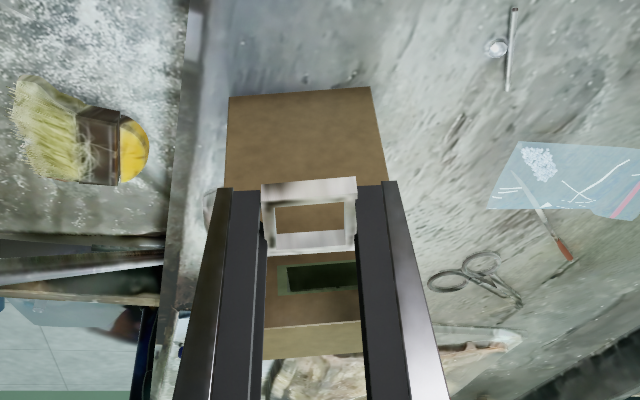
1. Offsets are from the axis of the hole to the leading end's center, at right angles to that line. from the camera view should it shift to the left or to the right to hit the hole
to the right

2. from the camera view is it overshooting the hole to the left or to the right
to the left
